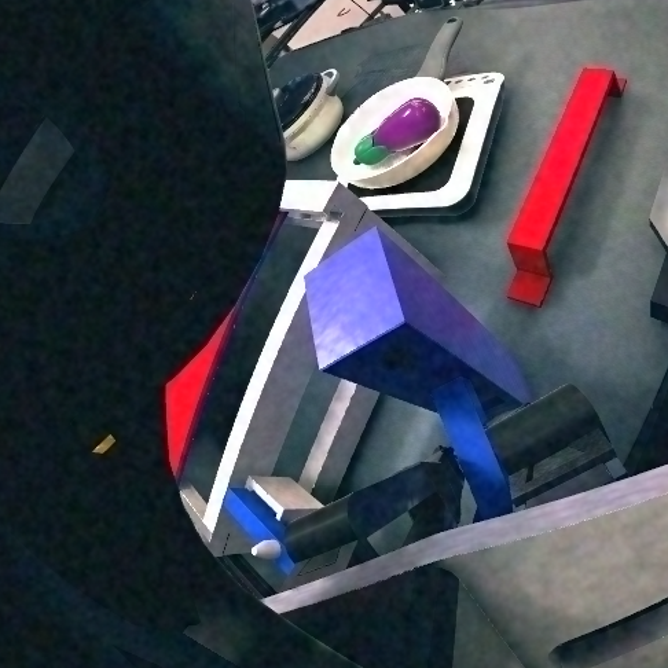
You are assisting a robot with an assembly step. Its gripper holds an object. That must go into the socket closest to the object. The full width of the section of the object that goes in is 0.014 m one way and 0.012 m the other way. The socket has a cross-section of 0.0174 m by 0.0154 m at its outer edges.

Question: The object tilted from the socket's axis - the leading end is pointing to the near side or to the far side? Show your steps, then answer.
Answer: If it were straight, the object would be seen about 69° from end-on
It's seen about 78° from end-on
Its tail end leans 78 - 69 = 9° to the far side, so its leading end points to the near side
Final answer: Near side
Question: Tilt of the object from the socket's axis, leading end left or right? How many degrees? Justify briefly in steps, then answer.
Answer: Leading end at [450, 385]
50 mm back along its center line: [499, 503]
If it were straight, that would be at [489, 507]
The difference has a component of 11.6 px right
At about 2.68 px/mm, that's 11.6 / 2.68 = 4.3 mm
Its tail end leans asin(4.3 / 50) = 5° that way, so its leading end points left
Final answer: Left, 5°
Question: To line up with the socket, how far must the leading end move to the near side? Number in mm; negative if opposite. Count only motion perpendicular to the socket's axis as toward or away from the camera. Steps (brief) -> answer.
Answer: Leading end at [450, 385], socket at [451, 387]
Gap along the axis ≈ 3.0 mm
Pushed straight in, it lands at [448, 378]
Its miss has a component of 9.3 px to the near side
Scale that way ≈ 0.9 px/mm
Offset = 9.3 / 0.9 = 10.3 mm
Final answer: -10.3
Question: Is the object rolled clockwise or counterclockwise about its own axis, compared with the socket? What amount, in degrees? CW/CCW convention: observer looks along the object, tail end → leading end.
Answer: Clockwise, 3°
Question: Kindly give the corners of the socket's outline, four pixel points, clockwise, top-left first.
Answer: [425, 391], [462, 374], [476, 383], [441, 398]
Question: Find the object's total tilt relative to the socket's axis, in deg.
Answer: 10°
